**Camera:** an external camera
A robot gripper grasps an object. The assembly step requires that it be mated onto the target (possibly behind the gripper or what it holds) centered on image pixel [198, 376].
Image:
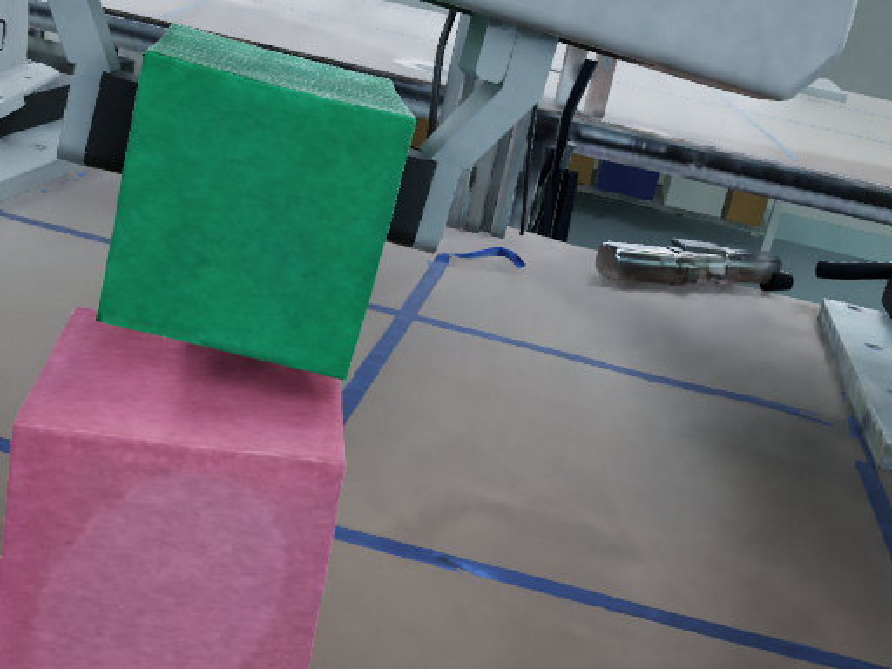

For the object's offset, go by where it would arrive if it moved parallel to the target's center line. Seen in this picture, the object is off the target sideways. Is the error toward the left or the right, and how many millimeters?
Toward the right, 4 mm
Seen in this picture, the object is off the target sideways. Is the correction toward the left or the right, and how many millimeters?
Toward the left, 4 mm
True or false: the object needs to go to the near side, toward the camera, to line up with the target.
True
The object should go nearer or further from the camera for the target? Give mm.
Nearer, 10 mm.
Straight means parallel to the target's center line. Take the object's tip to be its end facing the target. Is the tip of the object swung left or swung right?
It's swung left.
